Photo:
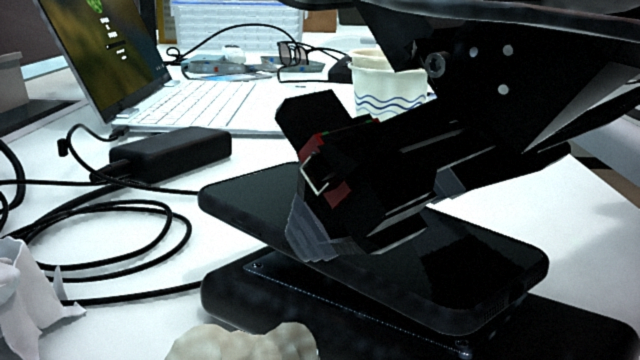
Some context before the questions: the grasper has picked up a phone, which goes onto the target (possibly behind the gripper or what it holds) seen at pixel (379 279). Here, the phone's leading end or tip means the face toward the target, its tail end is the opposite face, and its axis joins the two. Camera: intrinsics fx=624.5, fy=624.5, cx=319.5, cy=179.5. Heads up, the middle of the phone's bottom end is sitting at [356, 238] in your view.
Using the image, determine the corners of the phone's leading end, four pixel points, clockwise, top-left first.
[190, 208], [296, 175], [552, 275], [459, 346]

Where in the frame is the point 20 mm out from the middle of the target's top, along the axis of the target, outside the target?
[381, 240]

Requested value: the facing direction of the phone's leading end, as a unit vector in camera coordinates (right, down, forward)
[-0.05, 0.93, 0.35]

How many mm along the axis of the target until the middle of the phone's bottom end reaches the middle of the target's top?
13.2 mm

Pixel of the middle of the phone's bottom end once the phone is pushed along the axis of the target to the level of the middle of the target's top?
[356, 263]

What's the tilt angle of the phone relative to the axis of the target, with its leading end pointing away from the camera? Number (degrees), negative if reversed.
3

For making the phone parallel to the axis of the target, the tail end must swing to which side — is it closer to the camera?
no

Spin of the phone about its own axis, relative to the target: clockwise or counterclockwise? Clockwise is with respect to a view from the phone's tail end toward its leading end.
clockwise

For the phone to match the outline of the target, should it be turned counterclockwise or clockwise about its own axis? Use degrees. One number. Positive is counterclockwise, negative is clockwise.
6

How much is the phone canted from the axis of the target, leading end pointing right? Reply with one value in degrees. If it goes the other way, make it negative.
-2

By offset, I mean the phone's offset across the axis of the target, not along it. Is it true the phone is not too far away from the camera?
No

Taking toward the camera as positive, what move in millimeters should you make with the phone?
16.3 mm
